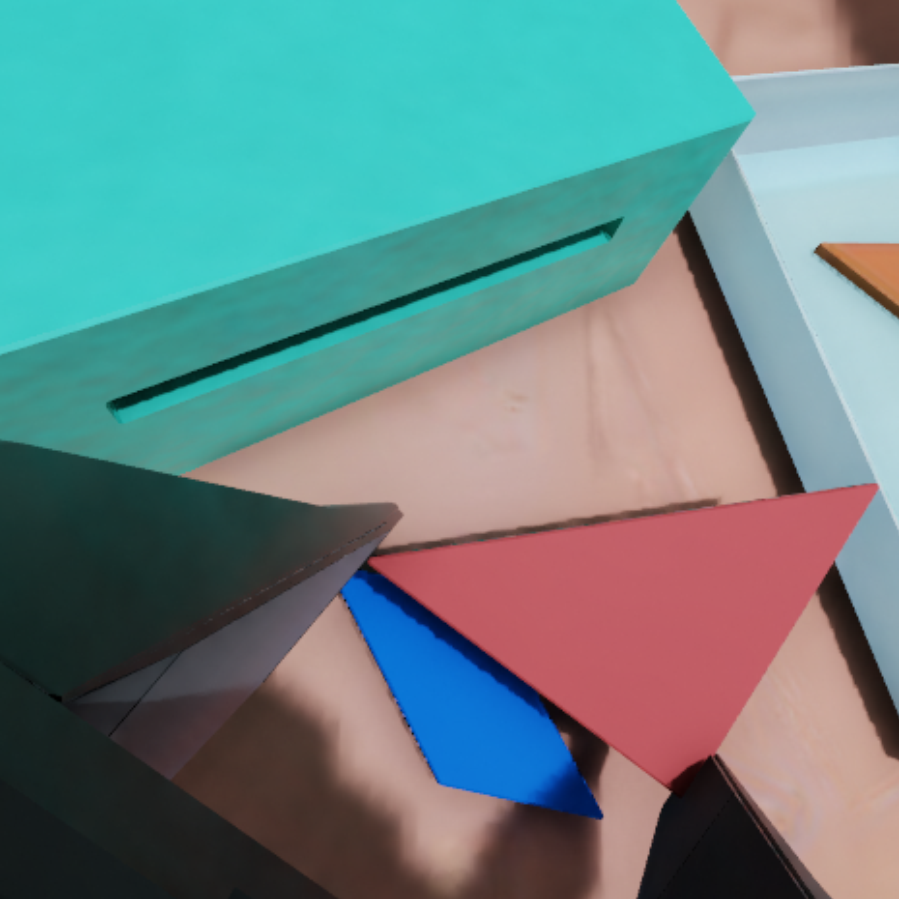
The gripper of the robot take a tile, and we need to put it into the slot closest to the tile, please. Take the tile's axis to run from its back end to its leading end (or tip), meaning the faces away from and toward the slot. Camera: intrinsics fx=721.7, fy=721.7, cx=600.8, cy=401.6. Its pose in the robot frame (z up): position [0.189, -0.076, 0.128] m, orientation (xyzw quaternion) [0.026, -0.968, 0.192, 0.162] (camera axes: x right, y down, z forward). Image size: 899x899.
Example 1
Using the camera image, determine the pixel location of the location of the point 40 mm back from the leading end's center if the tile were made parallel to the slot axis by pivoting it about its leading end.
x=780, y=744

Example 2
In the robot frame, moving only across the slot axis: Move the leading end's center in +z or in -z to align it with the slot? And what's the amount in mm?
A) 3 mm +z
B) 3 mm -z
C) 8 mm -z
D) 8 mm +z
B

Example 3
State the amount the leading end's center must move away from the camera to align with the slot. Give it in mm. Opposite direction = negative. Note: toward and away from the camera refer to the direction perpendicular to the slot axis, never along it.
-3

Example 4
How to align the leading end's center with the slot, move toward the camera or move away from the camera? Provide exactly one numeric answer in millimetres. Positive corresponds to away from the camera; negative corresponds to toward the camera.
-3

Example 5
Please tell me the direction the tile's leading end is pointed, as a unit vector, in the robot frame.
[0.20, -0.96, 0.21]

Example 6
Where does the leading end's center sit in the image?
x=642, y=517

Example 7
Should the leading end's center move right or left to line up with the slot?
left

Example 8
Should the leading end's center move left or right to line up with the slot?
left

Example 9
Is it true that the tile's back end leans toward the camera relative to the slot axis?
no

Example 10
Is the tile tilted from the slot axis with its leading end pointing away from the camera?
no

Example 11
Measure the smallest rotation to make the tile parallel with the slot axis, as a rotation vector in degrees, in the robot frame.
[11, 7, 20]

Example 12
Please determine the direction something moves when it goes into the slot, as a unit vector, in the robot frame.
[0.53, -0.85, 0.00]

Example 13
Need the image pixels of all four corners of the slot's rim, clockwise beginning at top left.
x=103, y=403, x=625, y=216, x=610, y=241, x=120, y=425

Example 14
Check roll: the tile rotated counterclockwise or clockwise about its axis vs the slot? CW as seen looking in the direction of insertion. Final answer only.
counterclockwise

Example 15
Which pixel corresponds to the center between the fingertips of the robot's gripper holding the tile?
x=503, y=707

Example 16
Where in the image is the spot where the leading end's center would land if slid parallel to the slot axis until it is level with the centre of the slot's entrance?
x=491, y=266

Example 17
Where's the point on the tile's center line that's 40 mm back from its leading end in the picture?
x=678, y=776

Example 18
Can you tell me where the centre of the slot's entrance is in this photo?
x=408, y=305

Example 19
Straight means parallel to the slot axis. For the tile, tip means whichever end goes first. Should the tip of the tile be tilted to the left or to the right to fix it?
The tip should be tilted to the left.

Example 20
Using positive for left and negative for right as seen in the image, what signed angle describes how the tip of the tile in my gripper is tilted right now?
-23°

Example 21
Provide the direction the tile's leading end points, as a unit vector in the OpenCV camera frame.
[-0.13, -0.98, 0.12]

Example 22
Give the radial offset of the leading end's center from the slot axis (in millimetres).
16 mm
